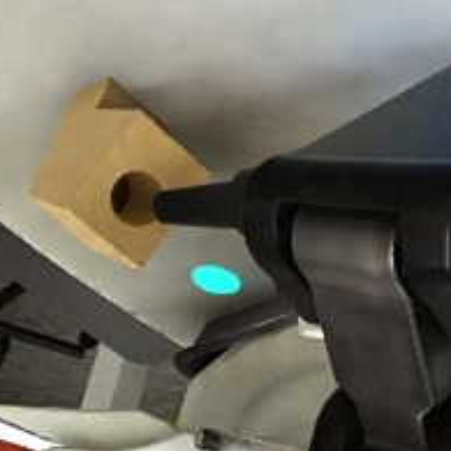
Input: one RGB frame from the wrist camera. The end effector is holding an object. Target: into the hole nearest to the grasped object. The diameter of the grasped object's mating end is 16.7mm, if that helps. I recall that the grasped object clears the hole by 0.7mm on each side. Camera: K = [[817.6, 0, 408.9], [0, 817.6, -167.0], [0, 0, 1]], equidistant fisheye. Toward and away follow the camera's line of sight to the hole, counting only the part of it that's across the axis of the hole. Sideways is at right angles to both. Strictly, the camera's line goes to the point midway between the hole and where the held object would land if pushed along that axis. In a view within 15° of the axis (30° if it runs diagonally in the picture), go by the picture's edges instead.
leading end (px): x=164, y=207
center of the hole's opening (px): x=137, y=198
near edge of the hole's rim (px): x=111, y=192
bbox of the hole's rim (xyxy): [110, 170, 163, 226]
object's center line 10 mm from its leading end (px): x=192, y=206
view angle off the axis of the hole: 24 degrees
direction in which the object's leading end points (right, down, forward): [-0.91, 0.26, 0.32]
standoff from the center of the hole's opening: 29 mm
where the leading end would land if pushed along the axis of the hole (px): x=125, y=197
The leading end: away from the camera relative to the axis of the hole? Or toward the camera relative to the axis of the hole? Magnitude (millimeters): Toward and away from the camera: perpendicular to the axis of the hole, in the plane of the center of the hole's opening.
4 mm toward
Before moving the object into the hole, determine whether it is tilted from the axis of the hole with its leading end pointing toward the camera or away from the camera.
toward
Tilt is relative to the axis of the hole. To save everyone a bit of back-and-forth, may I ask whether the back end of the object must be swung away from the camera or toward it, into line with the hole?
Toward
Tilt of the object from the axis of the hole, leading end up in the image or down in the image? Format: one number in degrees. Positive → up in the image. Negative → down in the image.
-11
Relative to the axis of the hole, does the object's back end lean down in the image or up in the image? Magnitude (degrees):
11 degrees up
